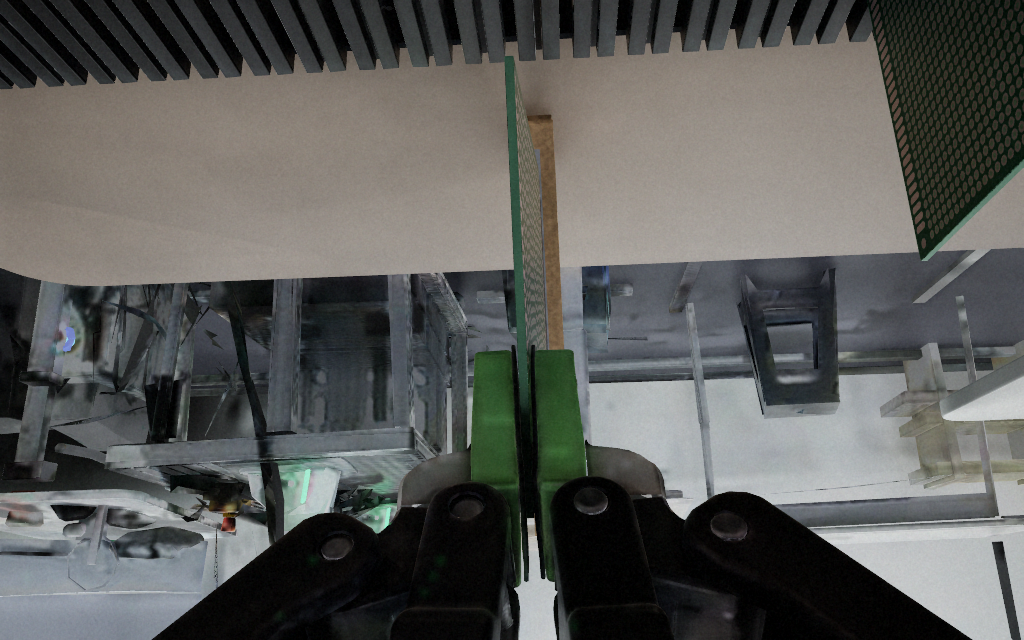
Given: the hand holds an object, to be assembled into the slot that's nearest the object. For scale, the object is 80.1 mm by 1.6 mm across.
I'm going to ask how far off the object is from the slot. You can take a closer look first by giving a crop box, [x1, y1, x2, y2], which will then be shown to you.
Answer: [330, 60, 790, 520]
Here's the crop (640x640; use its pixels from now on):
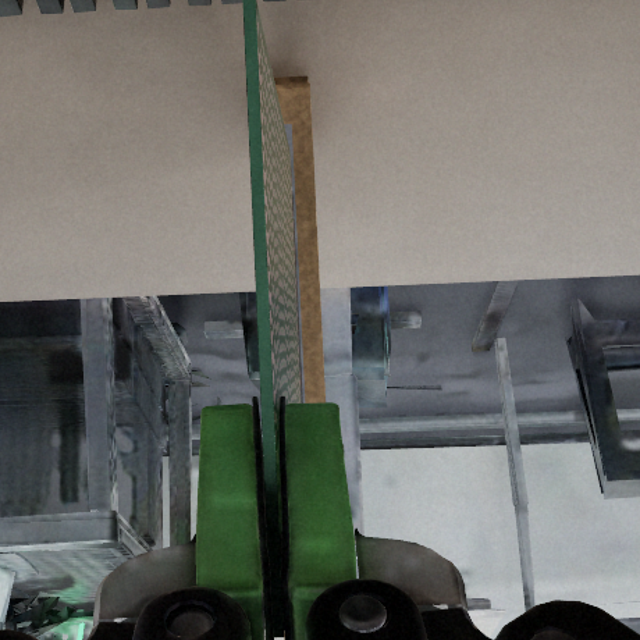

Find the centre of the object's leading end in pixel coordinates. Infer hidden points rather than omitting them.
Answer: [294, 326]

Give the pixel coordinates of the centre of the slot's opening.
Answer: [291, 344]

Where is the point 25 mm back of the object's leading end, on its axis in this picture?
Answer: [290, 325]

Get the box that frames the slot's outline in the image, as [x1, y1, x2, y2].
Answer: [273, 166, 308, 523]

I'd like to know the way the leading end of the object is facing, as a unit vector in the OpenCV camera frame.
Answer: [0.07, -0.02, 1.00]

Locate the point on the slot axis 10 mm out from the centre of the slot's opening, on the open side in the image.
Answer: [290, 342]

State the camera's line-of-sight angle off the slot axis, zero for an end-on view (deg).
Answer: 3

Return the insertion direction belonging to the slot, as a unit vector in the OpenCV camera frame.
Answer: [0.05, 0.03, 1.00]

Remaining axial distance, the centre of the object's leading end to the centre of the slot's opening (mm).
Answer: Hard to tell from nearly end-on: probably 0 to 18 mm. A side view would settle it.

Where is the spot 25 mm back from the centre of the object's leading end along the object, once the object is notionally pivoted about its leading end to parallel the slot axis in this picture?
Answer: [292, 320]

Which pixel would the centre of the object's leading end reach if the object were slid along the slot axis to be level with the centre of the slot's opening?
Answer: [294, 328]

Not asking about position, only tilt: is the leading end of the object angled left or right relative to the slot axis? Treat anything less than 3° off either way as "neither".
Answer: neither

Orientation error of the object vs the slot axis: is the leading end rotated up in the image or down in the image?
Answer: Up

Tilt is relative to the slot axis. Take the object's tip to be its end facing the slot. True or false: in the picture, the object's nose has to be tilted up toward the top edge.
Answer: False

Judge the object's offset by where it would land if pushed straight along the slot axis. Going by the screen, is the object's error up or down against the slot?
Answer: The error is up on the screen.
